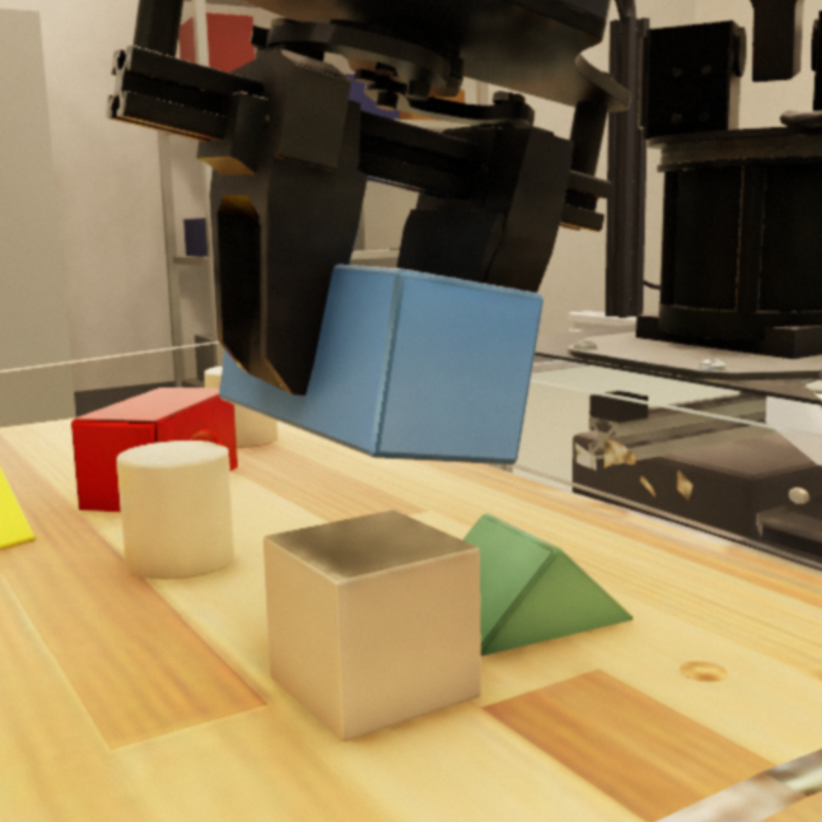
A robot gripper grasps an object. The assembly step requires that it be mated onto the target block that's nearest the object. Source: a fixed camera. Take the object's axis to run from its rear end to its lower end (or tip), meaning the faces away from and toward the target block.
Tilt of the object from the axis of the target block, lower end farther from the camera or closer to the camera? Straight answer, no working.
closer

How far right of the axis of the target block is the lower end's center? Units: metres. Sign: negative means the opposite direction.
-0.0021

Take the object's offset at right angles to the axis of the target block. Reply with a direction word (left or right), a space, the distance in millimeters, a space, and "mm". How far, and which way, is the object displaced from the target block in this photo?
left 2.1 mm

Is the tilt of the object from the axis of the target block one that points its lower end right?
no

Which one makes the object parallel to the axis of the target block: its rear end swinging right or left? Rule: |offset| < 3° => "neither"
left

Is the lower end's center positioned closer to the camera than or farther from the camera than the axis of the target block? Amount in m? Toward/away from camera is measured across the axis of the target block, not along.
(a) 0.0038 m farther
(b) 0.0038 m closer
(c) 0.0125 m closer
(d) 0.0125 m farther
a

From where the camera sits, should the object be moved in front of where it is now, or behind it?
in front

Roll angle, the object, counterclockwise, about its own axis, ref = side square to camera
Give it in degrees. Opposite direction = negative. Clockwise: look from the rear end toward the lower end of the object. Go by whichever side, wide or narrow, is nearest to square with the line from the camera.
31.4

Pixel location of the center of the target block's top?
(368,540)

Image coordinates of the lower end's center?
(352,429)

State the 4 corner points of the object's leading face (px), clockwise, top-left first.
(216,398), (339,408), (519,466), (372,459)

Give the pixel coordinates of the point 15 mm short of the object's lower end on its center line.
(364,348)

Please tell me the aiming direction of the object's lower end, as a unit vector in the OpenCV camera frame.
[-0.14, 0.98, 0.10]

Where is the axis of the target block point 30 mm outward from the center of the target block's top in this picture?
(362,378)

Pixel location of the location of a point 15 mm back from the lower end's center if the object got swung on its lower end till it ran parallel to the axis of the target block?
(350,347)

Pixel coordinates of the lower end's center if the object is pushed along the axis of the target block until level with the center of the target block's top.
(356,534)

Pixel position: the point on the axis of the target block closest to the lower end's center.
(364,433)
